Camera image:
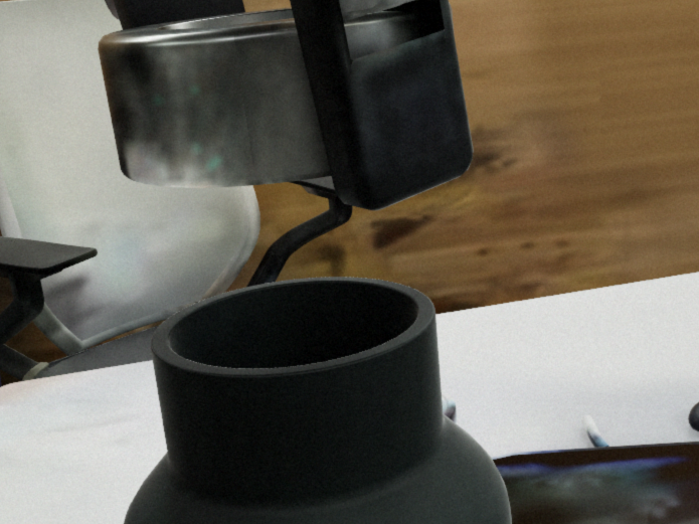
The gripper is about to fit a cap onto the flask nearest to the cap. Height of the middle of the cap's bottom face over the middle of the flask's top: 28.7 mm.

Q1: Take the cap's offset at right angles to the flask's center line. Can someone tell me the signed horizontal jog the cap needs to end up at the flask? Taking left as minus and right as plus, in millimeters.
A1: -3.3 mm
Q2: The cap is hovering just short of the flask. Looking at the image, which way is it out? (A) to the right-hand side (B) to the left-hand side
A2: A
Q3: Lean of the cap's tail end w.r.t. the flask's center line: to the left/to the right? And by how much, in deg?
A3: Left, 2°
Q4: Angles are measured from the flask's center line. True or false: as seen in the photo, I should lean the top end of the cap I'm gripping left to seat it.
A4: False
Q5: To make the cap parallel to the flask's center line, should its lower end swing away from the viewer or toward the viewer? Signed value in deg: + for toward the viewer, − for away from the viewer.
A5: 0
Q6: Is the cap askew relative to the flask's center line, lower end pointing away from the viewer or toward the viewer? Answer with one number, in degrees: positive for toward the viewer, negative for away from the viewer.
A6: 0
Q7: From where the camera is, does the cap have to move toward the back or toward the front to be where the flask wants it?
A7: front
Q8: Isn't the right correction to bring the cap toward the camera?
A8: Yes
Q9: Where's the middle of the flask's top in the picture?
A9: (294, 318)
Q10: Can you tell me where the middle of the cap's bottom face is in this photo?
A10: (294, 148)
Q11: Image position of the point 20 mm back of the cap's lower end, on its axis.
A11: (277, 26)
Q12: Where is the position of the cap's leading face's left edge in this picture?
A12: (123, 169)
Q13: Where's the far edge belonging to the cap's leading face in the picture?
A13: (290, 123)
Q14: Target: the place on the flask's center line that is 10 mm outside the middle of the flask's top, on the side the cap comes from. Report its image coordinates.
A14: (287, 263)
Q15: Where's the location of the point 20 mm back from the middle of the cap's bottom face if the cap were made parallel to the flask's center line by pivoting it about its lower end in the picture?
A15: (280, 26)
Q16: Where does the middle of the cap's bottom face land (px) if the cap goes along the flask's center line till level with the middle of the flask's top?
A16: (312, 309)
